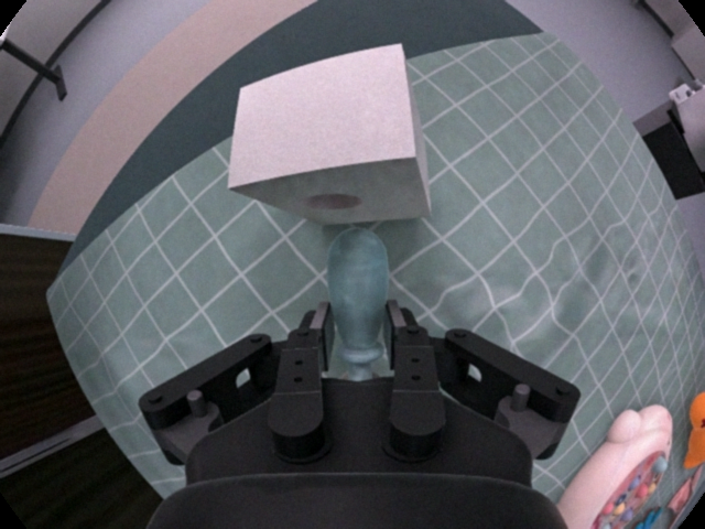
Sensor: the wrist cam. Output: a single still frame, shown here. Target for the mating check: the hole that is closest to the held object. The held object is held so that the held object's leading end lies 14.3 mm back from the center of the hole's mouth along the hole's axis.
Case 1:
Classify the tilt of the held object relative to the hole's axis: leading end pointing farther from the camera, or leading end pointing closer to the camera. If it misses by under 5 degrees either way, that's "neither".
Closer

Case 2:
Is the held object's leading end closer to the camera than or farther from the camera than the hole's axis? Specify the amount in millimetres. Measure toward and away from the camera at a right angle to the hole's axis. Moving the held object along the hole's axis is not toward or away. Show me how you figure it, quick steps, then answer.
Leading end at (356, 227), hole at (332, 202)
Gap along the axis ≈ 14.3 mm
Pushed straight in, it lands at (355, 200)
Its miss has a component of 1.4 px closer to the camera
Scale that way ≈ 0.5 px/mm
Offset = 1.4 / 0.5 = 2.8 mm
Answer: 2.8 mm closer

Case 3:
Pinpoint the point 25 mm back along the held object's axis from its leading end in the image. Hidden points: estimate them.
(357, 276)

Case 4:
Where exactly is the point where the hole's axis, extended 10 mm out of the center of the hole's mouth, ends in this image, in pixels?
(332, 220)

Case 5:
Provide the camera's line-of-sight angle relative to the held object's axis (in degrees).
86

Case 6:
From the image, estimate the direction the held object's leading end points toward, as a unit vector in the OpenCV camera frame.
[-0.03, -1.00, -0.06]

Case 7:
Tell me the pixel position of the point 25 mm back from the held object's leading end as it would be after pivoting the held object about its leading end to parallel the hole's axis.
(357, 276)
